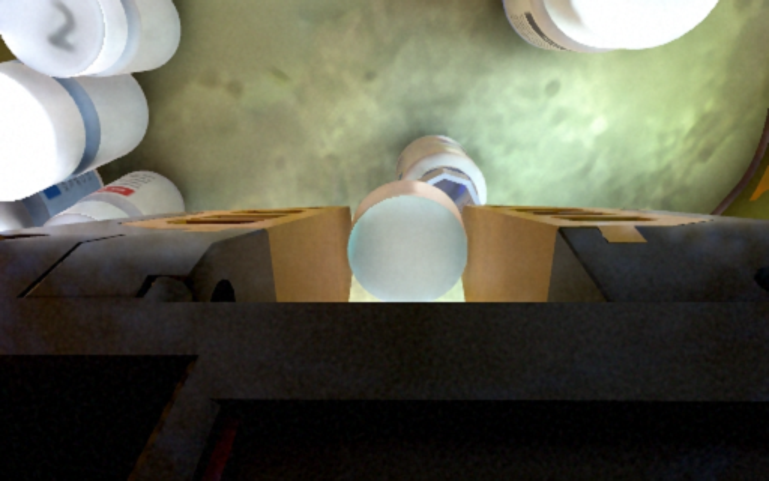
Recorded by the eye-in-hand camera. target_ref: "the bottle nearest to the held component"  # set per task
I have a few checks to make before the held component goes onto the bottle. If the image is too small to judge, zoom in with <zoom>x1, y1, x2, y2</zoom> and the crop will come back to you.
<zoom>260, 70, 550, 360</zoom>
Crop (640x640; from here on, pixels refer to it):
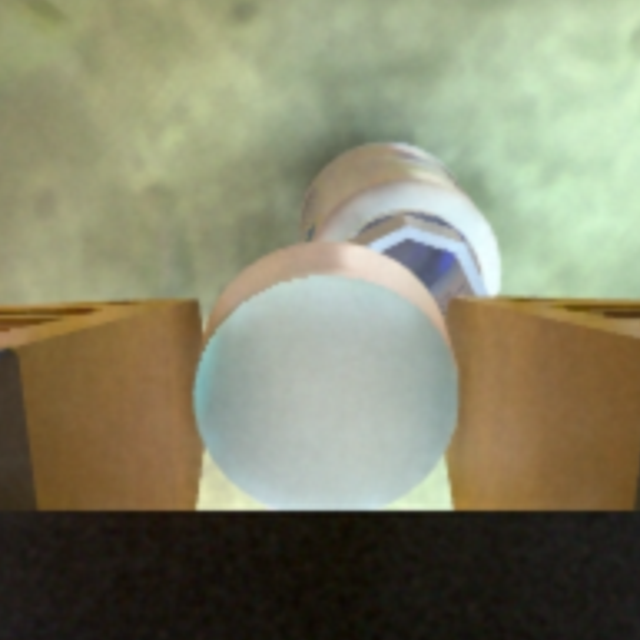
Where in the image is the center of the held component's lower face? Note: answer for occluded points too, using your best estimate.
(325, 359)
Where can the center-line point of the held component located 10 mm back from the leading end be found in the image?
(326, 399)
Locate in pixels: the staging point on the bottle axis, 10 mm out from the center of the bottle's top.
(421, 329)
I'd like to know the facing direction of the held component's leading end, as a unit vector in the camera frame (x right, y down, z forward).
[0.03, -0.38, 0.93]
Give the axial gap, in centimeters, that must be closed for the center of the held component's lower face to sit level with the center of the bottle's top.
2.9 cm
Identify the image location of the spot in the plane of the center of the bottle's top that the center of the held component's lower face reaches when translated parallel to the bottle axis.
(315, 277)
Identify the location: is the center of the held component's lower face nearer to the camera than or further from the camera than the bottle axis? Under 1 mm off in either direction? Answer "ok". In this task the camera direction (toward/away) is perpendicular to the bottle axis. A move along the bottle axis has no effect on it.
nearer
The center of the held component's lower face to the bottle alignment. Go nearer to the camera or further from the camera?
further
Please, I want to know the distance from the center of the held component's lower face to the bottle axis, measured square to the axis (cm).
1.2 cm
